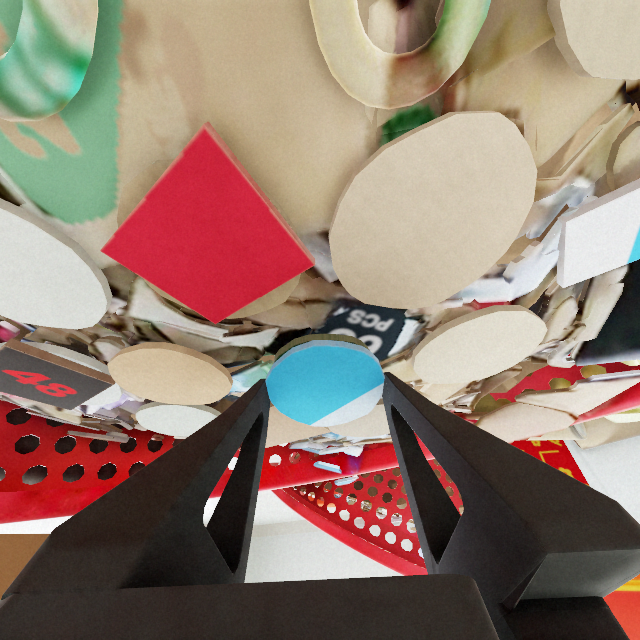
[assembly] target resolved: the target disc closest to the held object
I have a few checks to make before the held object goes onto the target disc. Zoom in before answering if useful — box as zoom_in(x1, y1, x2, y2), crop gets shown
zoom_in(220, 250, 410, 440)
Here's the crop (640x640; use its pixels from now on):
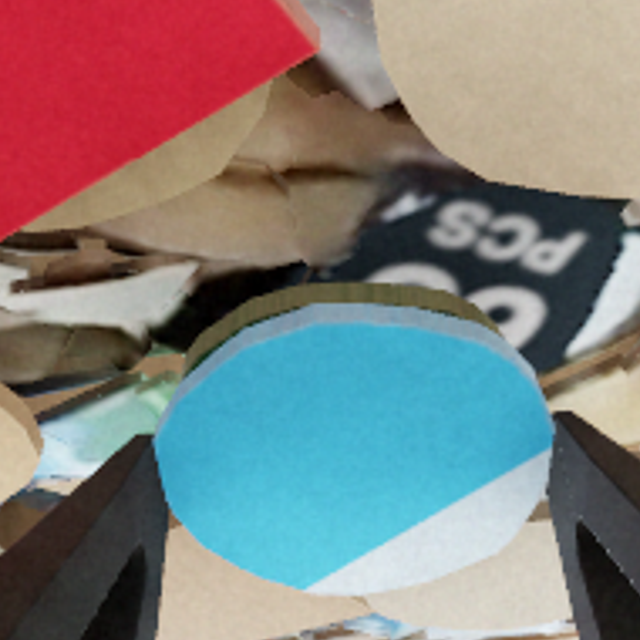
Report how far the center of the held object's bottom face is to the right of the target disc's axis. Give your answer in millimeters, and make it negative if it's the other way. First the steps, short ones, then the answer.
Leading end at (355, 453), target disc at (351, 408)
Gap along the axis ≈ 8.1 mm
Pushed straight on, it lands at (351, 405)
Its miss has a component of 0.6 px to the right
Scale that way ≈ 6.53 px/mm
Offset = 0.6 / 6.53 = 0.1 mm
=> 0.1
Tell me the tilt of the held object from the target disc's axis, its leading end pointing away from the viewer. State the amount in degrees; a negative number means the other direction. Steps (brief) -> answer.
If it were straight, the held object would be seen about 62° from end-on
It's seen about 47° from end-on
Its rear end leans 62 - 47 = 15° toward the viewer, so its leading end points away from the viewer
=> 15
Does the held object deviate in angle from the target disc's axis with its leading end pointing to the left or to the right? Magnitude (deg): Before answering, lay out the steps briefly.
Leading end at (355, 453)
10 mm back along its center line: (358, 509)
If it were straight, that would be at (359, 520)
The difference has a component of 0.3 px to the left
At about 7.35 px/mm, that's 0.3 / 7.35 = 0.0 mm
Its rear end leans asin(0.0 / 10) = 0° that way
=> 0°
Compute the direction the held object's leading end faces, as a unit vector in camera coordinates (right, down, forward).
[-0.03, -0.52, 0.85]
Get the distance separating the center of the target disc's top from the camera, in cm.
12.6 cm
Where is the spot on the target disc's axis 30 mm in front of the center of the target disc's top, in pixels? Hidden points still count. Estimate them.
(365, 613)
